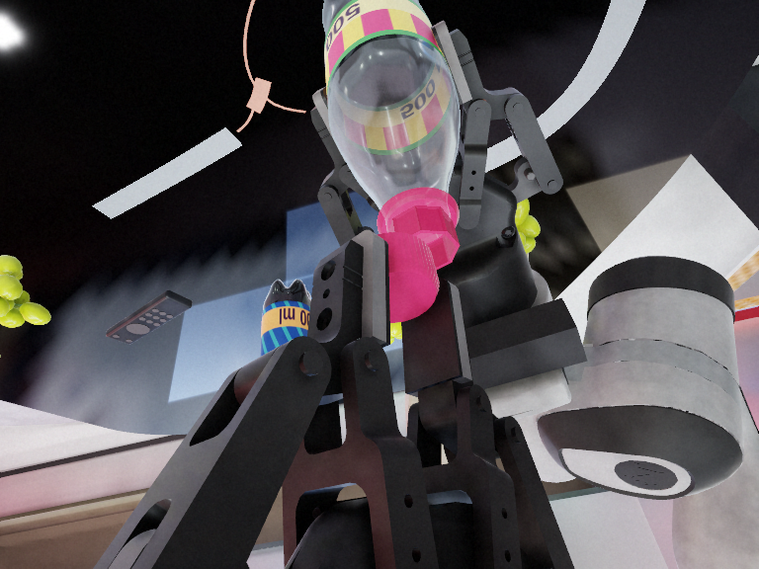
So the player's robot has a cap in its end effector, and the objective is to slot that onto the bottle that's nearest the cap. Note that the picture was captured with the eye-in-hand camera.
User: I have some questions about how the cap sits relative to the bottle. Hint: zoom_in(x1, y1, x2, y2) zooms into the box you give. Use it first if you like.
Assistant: zoom_in(280, 160, 510, 390)
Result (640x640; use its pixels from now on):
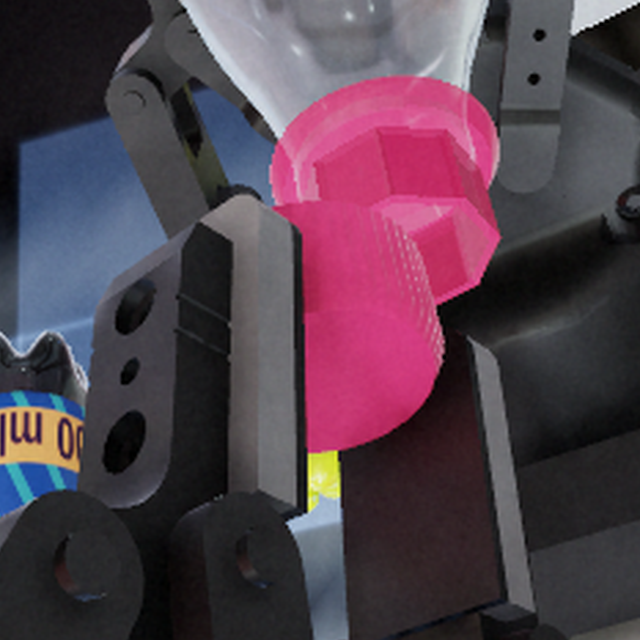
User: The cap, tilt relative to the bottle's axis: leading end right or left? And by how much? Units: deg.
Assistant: 1° left
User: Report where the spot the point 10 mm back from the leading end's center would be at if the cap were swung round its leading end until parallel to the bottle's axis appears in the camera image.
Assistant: (315,352)
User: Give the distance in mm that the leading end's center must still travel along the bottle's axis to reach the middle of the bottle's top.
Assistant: 4 mm
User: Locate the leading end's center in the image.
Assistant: (305,288)
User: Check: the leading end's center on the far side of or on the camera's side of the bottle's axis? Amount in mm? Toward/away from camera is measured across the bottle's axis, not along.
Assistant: 4 mm to the camera's side
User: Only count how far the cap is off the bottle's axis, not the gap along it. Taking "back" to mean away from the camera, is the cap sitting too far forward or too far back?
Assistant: too far forward
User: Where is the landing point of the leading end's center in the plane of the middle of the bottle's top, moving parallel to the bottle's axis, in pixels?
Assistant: (300,263)
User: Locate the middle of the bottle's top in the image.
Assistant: (405,259)
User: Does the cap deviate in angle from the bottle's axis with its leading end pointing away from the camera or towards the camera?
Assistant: Away
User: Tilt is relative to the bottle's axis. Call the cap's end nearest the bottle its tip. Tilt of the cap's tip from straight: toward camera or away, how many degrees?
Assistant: Away, 4°
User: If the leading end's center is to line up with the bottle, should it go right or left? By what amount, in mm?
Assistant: 13 mm right
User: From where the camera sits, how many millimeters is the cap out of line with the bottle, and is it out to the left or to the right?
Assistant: 13 mm, to the left
